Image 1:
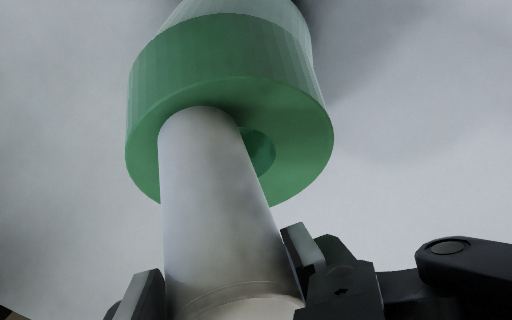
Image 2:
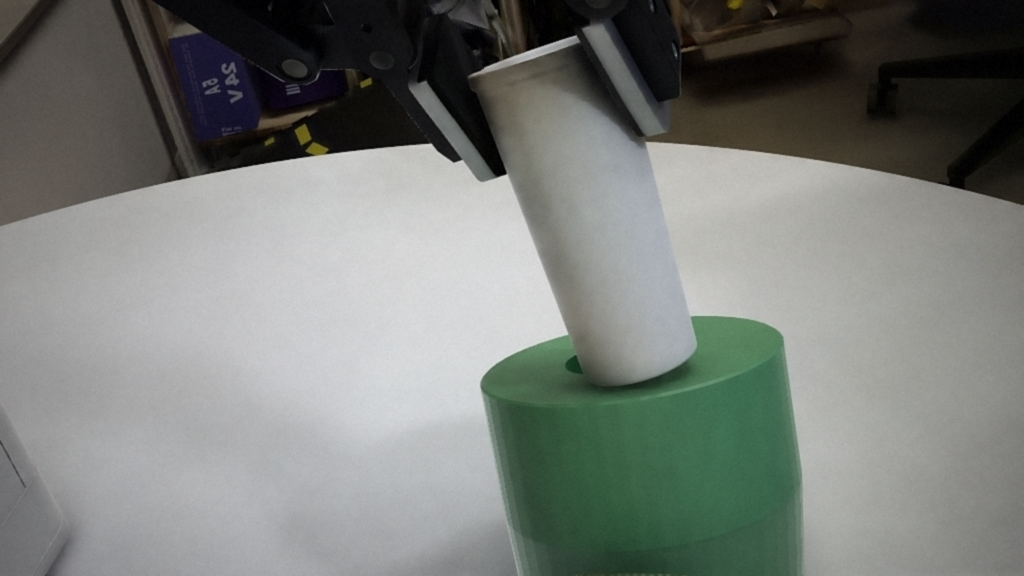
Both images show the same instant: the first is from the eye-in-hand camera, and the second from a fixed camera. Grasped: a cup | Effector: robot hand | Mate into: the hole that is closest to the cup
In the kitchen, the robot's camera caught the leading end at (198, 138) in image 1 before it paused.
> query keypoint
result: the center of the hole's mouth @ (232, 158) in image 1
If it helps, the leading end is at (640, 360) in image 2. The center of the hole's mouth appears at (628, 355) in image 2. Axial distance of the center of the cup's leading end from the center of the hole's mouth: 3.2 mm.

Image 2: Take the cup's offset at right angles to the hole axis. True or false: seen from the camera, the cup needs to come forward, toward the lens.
False
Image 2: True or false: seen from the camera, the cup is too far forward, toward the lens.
True
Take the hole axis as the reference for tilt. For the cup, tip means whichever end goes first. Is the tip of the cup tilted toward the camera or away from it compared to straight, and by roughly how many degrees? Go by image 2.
Away from the camera, 5°
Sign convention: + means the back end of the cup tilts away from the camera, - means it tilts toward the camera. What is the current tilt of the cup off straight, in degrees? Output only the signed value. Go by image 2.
-5
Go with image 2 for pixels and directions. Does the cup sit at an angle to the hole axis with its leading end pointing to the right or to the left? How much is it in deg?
Right, 8°
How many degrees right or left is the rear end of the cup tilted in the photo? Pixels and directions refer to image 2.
8° left.
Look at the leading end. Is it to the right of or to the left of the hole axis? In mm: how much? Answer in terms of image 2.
Right, 2.8 mm
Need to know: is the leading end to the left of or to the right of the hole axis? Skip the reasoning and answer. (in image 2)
Right
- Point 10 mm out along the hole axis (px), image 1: (235, 178)
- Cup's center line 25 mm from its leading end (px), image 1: (209, 187)
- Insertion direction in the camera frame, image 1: [-0.14, -0.75, 0.64]
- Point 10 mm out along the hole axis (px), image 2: (622, 318)
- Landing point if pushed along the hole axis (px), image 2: (642, 373)
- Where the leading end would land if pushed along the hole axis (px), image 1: (198, 132)
